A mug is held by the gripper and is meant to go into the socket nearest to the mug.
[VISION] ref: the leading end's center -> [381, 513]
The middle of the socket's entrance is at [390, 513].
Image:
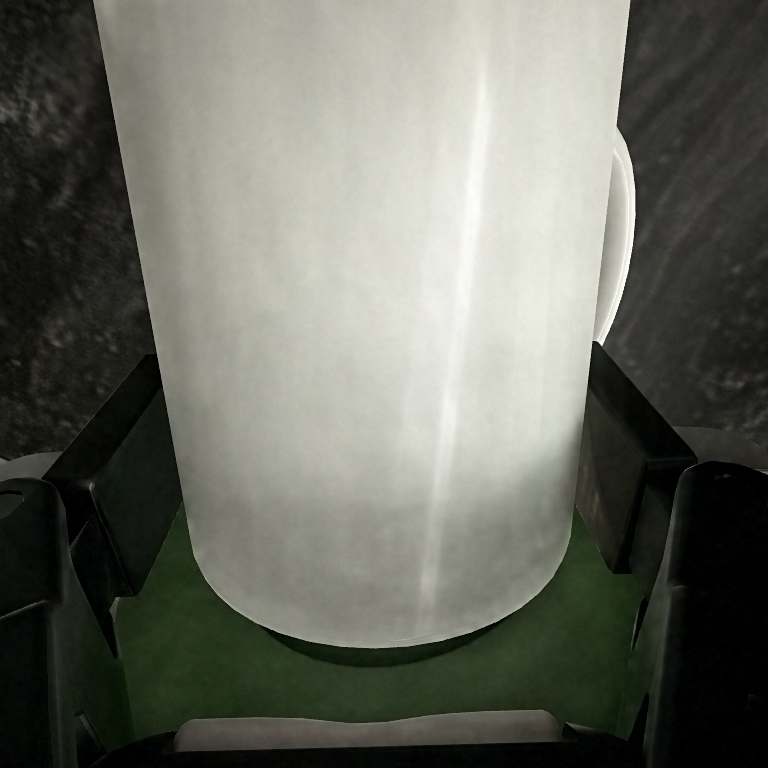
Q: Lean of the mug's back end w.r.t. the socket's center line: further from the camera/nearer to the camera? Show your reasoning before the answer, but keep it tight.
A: If it were straight, the mug would be seen about 47° from end-on
It's seen about 56° from end-on
Its back end leans 56 - 47 = 9° further from the camera, so its leading end points nearer to the camera
Answer: further
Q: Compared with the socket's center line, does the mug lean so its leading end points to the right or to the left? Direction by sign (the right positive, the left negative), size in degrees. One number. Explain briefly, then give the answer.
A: Leading end at [381, 513]
50 mm back along its center line: [372, 252]
If it were straight, that would be at [318, 270]
The difference has a component of 58.6 px to the right
At about 6.41 px/mm, that's 58.6 / 6.41 = 9.1 mm
Its back end leans asin(9.1 / 50) = 10° that way, so its leading end points to the left
Answer: -10
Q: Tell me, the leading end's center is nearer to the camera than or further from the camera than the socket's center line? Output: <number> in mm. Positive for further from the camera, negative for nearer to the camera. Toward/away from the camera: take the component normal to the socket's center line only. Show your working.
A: Leading end at [381, 513], socket at [390, 513]
Gap along the axis ≈ 11.7 mm
Pushed straight in, it lands at [391, 554]
Its miss has a component of 40.0 px nearer to the camera
Scale that way ≈ 3.43 px/mm
Offset = 40.0 / 3.43 = 11.7 mm
Answer: -11.7
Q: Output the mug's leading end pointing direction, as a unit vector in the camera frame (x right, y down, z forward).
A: [0.03, 0.94, 0.34]
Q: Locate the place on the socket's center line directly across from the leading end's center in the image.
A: [380, 474]
